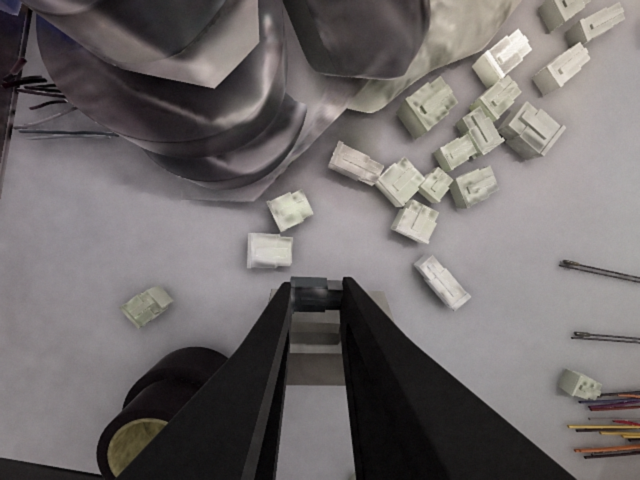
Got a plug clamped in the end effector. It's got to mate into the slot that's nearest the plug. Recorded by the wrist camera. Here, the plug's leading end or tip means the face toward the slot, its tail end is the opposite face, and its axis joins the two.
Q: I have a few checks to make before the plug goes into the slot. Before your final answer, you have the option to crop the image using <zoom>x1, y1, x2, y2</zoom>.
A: <zoom>250, 260, 350, 360</zoom>
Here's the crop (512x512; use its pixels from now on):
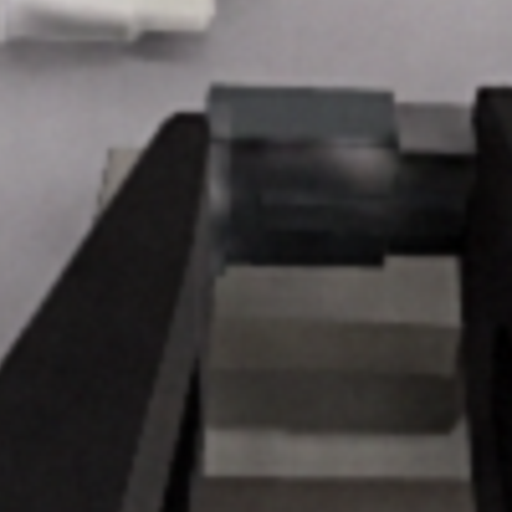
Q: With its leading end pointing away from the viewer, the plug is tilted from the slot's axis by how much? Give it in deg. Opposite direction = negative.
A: -7
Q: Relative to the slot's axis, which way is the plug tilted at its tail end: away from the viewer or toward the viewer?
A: away
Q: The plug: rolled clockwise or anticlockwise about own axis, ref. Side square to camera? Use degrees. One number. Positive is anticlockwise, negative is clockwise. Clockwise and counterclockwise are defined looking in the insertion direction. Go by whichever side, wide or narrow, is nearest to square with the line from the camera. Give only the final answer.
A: +5
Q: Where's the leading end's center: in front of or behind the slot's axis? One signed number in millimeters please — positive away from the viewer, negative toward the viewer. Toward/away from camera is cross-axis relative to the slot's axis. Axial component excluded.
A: +0.4
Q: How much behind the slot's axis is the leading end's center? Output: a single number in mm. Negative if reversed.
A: +0.4
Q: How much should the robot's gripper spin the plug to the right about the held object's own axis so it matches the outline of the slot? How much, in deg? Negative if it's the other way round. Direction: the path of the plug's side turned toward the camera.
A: -1
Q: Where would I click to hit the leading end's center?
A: (336, 245)
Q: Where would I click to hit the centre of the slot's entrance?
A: (329, 373)
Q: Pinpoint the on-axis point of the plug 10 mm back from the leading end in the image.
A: (345, 138)
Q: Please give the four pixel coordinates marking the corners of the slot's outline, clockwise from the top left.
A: (197, 317), (461, 322), (473, 434), (183, 431)
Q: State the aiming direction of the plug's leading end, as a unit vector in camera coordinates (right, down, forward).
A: [-0.08, 0.88, 0.47]
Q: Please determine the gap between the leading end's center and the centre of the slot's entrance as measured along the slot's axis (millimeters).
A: 15.7 mm
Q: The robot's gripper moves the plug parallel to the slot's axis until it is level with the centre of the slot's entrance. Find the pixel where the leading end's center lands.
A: (328, 369)
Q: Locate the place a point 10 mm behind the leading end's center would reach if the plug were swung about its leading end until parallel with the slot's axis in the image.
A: (342, 151)
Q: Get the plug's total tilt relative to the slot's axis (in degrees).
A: 7°
